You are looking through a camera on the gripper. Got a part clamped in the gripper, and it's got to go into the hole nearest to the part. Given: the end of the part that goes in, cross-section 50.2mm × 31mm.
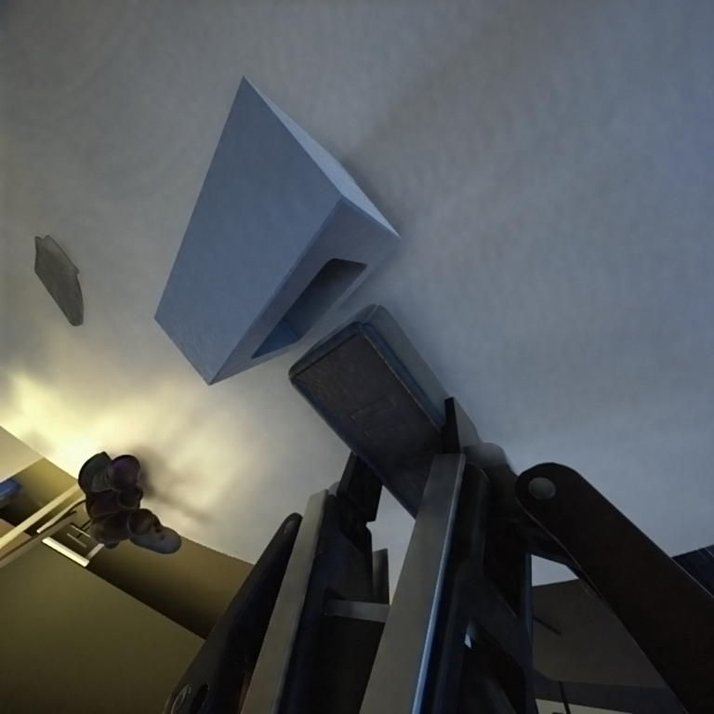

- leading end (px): (329, 335)
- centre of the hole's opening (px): (309, 311)
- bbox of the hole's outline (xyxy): [247, 257, 369, 361]
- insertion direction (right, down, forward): [-0.63, -0.77, 0.02]
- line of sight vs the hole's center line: 73 degrees
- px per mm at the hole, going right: 2.6
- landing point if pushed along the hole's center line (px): (316, 319)
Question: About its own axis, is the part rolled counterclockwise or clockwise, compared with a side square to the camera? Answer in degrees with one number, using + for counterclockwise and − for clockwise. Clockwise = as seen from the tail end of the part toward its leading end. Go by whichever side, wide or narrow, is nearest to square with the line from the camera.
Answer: +32
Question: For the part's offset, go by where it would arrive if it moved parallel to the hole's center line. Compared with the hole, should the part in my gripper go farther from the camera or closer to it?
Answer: It should go closer to the camera.
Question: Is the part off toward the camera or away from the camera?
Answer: away from the camera
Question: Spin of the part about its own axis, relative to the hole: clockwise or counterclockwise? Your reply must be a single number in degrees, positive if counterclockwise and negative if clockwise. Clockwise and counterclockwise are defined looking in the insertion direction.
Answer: +1
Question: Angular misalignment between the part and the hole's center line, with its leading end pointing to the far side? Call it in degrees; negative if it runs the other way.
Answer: -13
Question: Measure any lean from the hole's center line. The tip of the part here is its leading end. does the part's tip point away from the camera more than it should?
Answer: no
